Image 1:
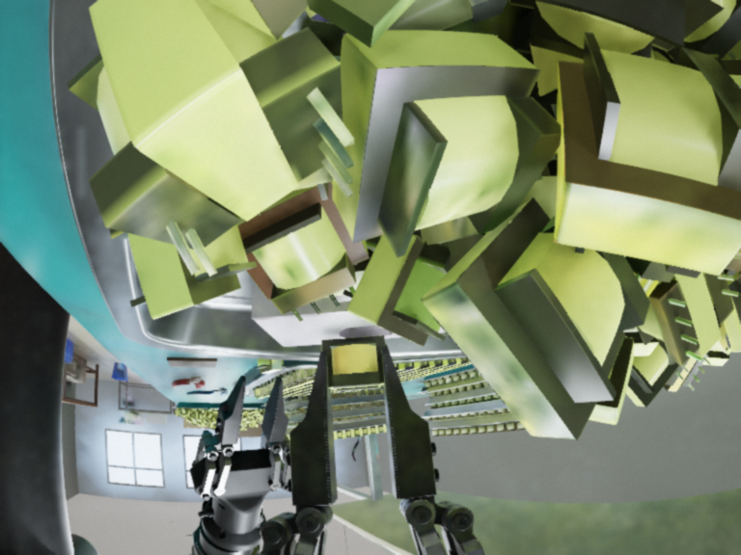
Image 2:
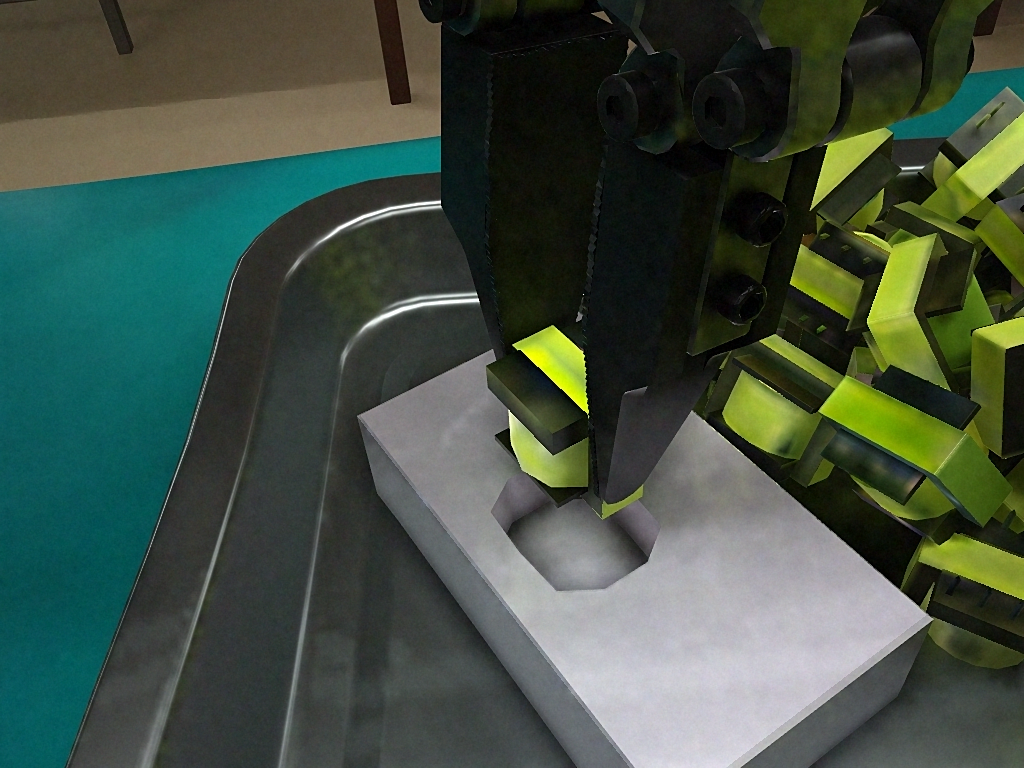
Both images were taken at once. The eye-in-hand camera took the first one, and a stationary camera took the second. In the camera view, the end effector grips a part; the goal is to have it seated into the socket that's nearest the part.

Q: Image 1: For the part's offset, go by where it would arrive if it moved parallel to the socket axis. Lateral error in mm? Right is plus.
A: -7.0 mm
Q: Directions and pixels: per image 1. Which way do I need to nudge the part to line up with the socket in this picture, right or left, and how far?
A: Right, 7.0 mm
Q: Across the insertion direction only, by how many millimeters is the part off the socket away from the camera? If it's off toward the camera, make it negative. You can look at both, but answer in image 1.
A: -5.3 mm
